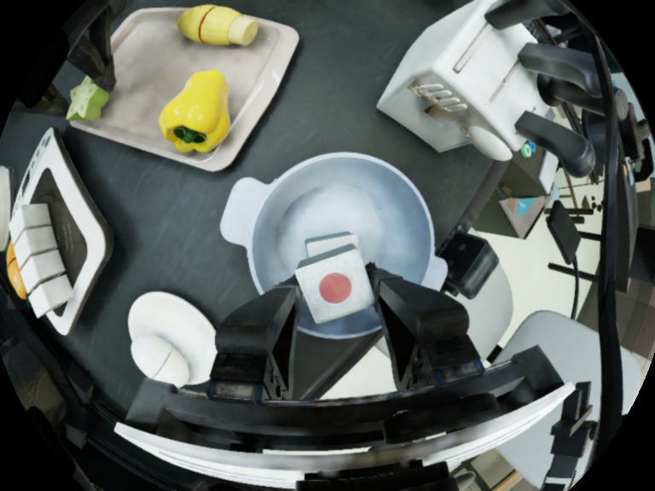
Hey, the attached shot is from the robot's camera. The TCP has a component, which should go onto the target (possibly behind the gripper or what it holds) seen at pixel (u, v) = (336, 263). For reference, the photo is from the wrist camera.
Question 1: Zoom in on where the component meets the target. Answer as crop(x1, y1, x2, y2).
crop(270, 220, 390, 340)
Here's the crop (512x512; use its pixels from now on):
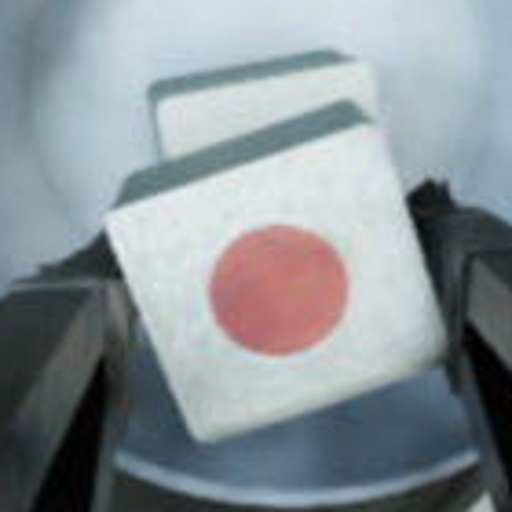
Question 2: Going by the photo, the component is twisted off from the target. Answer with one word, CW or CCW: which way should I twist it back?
CW
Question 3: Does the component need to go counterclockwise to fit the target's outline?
No
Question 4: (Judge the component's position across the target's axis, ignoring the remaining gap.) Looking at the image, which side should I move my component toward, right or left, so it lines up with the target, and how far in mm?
Right, 5 mm
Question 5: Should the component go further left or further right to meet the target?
right
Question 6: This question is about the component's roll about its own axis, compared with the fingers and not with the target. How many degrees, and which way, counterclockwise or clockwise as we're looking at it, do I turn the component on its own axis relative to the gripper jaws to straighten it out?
16 degrees clockwise
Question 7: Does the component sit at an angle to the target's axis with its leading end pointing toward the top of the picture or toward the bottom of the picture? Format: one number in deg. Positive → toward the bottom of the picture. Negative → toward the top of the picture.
0
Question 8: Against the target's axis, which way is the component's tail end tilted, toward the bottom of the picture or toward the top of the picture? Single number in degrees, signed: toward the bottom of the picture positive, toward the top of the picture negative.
0
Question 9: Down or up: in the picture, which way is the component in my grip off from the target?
down
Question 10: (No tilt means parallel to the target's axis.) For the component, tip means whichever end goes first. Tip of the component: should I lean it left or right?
Left.
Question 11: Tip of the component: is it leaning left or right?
Right.
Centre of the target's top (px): [282, 183]
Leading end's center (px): [275, 244]
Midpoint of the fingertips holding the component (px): [270, 230]
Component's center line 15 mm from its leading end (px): [280, 276]
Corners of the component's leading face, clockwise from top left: [117, 177], [355, 93], [426, 306], [200, 383]
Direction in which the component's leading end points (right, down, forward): [-0.02, -0.16, 0.99]
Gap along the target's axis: 17 mm
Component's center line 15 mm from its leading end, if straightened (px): [297, 275]
